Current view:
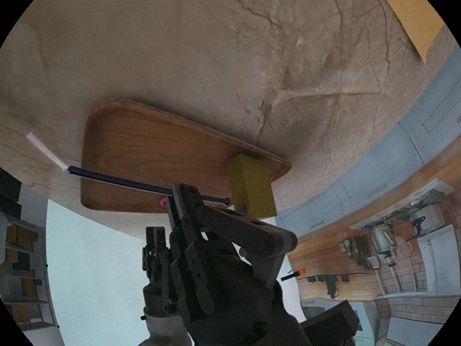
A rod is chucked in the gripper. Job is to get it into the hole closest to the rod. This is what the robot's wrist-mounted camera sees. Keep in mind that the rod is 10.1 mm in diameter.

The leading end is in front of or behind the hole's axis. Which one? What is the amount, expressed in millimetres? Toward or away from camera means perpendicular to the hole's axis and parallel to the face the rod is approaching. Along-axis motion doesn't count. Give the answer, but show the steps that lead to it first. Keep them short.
Leading end at (228, 201), hole at (242, 209)
Gap along the axis ≈ 11.0 mm
Pushed straight in, it lands at (235, 202)
Its miss has a component of 6.7 px away from the viewer
Scale that way ≈ 0.66 px/mm
Offset = 6.7 / 0.66 = 10.2 mm
=> behind, 10.2 mm
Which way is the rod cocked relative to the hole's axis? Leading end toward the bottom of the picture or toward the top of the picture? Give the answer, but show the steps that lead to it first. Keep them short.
Leading end at (228, 201)
50 mm back along its center line: (192, 196)
If it were straight, that would be at (192, 200)
The difference has a component of 4.2 px toward the top of the picture
At about 1.05 px/mm, that's 4.2 / 1.05 = 4.0 mm
Its rear end leans asin(4.0 / 50) = 5° that way, so its leading end points toward the bottom of the picture
=> down
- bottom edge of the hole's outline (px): (241, 215)
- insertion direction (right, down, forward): [0.69, 0.14, 0.71]
